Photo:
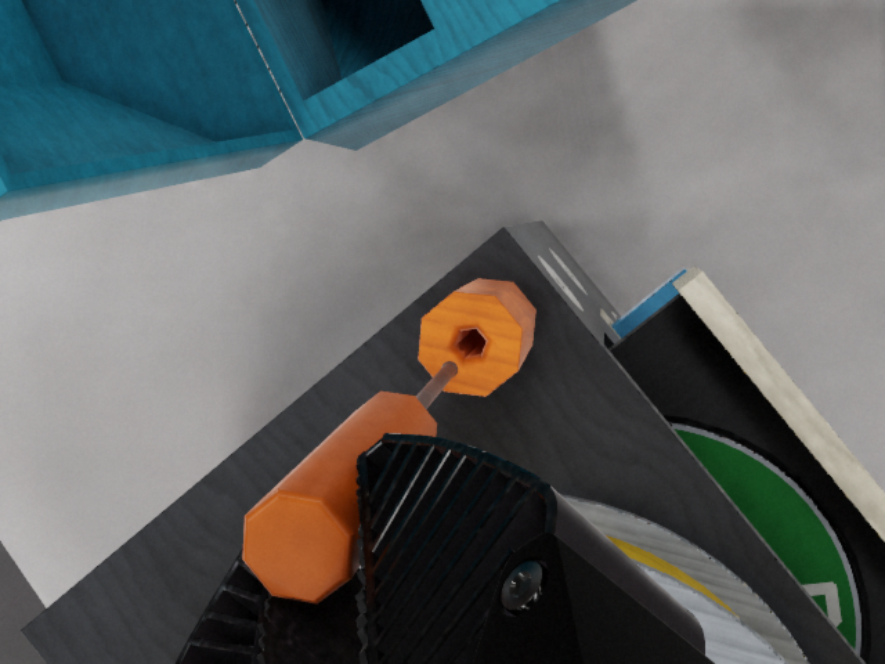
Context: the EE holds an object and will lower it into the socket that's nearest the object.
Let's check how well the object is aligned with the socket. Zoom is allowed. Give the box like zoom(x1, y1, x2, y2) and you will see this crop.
zoom(400, 280, 540, 420)
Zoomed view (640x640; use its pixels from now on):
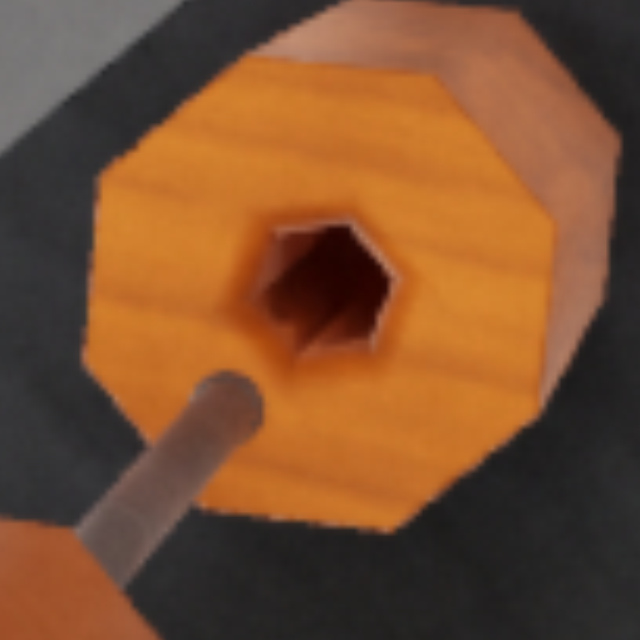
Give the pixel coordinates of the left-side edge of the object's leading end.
[196, 399]
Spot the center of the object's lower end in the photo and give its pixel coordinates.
[234, 400]
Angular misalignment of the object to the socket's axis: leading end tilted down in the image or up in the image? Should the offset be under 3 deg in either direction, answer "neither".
up
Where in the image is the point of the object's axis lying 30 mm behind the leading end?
[91, 567]
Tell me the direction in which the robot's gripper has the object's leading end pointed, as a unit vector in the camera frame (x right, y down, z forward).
[0.20, -0.19, 0.96]
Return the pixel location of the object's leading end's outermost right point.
[272, 401]
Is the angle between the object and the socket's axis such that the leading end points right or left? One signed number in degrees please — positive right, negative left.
3
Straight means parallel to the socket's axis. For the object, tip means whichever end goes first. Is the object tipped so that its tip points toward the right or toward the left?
Its tip points toward the right.
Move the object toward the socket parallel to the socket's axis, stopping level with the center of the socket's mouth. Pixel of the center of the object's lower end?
[255, 379]
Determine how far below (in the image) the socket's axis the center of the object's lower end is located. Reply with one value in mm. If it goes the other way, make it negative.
4
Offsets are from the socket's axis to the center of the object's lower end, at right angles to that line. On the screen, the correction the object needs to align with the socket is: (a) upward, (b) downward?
(a) upward
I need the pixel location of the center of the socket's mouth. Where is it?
[317, 294]
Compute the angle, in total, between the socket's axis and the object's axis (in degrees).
5 deg
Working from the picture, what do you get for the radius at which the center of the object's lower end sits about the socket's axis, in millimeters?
5 mm
